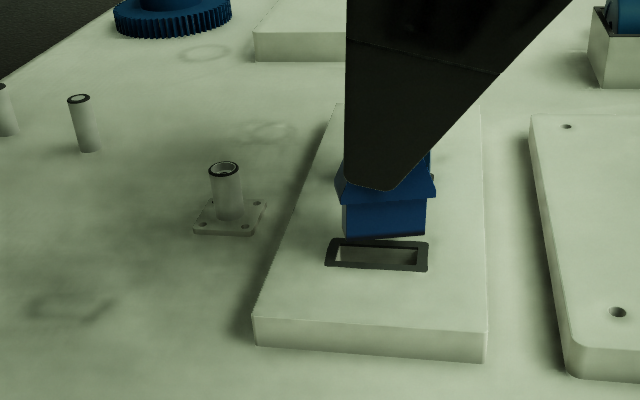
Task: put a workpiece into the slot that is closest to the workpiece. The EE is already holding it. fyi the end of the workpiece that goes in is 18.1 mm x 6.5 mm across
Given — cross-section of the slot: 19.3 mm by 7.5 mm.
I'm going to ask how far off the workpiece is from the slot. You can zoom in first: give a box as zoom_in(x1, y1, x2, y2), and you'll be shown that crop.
zoom_in(310, 160, 470, 320)
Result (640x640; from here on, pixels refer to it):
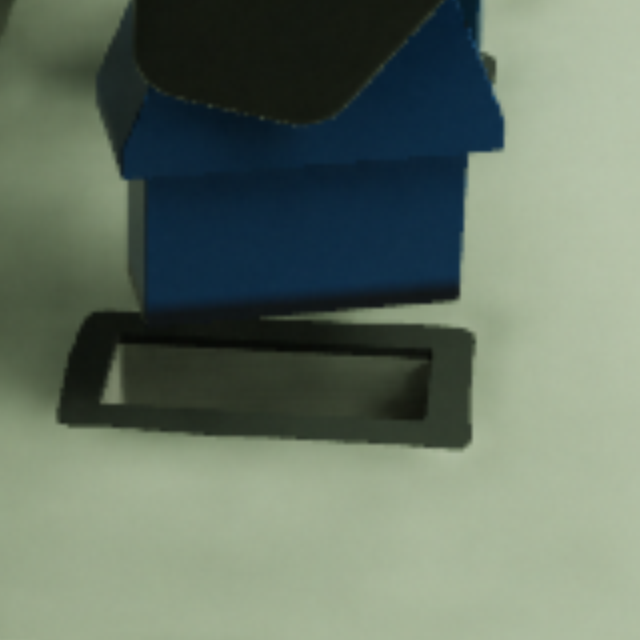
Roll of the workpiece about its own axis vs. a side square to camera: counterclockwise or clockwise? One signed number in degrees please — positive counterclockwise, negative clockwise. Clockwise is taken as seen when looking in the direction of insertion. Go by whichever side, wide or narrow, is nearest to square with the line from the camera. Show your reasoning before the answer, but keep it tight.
Across its leading end, its midline runs from (136, 298) to (445, 273)
Square to the camera, that would run from (134, 280) to (450, 291)
So it's rolled about 13° counterclockwise
Answer: 13
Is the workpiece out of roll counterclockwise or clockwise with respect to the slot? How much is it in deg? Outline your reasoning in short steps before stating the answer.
Across its leading end, its midline runs from (136, 298) to (445, 273)
Matched to the slot, that would run from (135, 273) to (450, 298)
So it's rolled about 18° counterclockwise
Answer: Counterclockwise, 18 deg
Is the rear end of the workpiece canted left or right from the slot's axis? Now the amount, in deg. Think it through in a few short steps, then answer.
Leading end at (291, 285)
10 mm back along its center line: (296, 131)
If it were straight, that would be at (288, 135)
The difference has a component of 7.7 px right
At about 17.97 px/mm, that's 7.7 / 17.97 = 0.4 mm
Its rear end leans asin(0.4 / 10) = 2° that way, so its leading end points left
Answer: Right, 2 deg
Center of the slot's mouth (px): (266, 376)
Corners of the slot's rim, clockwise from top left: (116, 332), (435, 348), (426, 422), (96, 403)
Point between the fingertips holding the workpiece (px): (252, 61)
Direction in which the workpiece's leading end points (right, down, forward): [0.02, 0.89, 0.47]
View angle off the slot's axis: 55 deg
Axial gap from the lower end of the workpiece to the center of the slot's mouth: 7.0 mm
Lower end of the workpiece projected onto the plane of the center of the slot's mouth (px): (293, 385)
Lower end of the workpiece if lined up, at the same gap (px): (264, 276)
